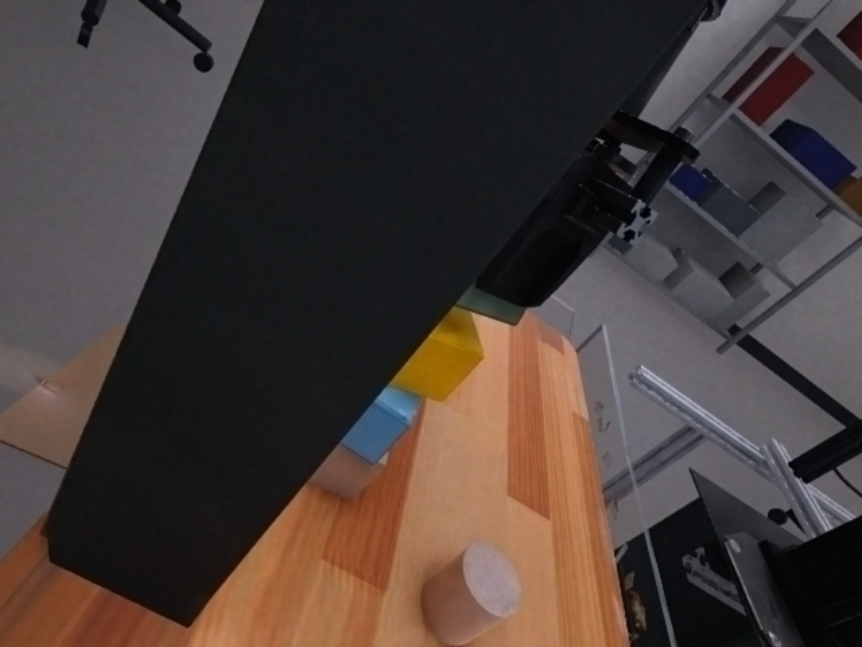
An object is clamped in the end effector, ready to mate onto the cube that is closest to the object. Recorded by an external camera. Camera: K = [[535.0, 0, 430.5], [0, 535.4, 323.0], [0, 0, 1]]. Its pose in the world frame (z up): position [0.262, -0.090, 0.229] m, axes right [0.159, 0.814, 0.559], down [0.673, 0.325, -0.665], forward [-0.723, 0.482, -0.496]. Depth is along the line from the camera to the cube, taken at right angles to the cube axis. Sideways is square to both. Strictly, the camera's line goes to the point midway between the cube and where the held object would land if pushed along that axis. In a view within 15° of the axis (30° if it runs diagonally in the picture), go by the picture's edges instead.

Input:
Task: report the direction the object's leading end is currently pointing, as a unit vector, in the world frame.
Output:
[0.25, 0.10, -0.96]
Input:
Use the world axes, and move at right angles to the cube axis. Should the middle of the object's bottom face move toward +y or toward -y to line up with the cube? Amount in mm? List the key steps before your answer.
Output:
Move to the right ≈ -0.6 mm, along [0.58, 0.82, 0.00]
Move away from the viewer ≈ -1.8 mm, along [-0.82, 0.58, 0.00]
y: -0.6 × 0.82 + -1.8 × 0.58 = -1.5 mm
=> -y, 1.5 mm
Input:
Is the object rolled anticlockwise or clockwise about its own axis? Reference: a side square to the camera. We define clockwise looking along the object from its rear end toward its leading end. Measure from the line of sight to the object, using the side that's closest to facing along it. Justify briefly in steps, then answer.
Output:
Across its leading end, its midline runs from (435, 287) to (503, 310)
Square to the camera, that would run from (434, 281) to (506, 318)
So it's rolled about 28° anticlockwise
=> Anticlockwise
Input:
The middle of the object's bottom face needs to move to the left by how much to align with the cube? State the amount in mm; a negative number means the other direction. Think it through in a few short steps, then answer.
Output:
Leading end at (470, 299), cube at (450, 320)
Gap along the axis ≈ 11.1 mm
Pushed straight on, it lands at (453, 319)
Its miss has a component of 1.5 px to the right
Scale that way ≈ 2.6 px/mm
Offset = 1.5 / 2.6 = 0.6 mm
=> 0.6
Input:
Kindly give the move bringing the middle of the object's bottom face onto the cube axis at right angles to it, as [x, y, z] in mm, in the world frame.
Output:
[1.2, -1.5, 0.0]
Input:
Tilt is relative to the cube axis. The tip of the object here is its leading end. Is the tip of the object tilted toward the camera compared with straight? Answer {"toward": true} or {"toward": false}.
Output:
{"toward": true}
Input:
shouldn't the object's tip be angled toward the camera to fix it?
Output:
no
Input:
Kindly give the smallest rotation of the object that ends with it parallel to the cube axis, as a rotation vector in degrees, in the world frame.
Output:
[-6, 14, 0]
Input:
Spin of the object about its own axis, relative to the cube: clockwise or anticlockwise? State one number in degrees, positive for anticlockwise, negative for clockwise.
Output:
-3
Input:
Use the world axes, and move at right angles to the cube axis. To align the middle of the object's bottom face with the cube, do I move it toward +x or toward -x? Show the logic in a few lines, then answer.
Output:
Move to the right ≈ -0.6 mm, along [0.58, 0.82, 0.00]
Move away from the viewer ≈ -1.8 mm, along [-0.82, 0.58, 0.00]
x: -0.6 × 0.58 + -1.8 × -0.82 = 1.1 mm
=> +x
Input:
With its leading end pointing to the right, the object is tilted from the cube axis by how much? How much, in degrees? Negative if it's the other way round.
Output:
13
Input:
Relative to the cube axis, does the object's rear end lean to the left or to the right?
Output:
Left
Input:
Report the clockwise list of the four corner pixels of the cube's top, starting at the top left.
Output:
(414, 283), (471, 308), (487, 357), (425, 333)
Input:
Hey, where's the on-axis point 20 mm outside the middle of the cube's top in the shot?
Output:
(482, 283)
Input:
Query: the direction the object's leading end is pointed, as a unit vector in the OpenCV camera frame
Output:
[-0.42, 0.84, 0.34]
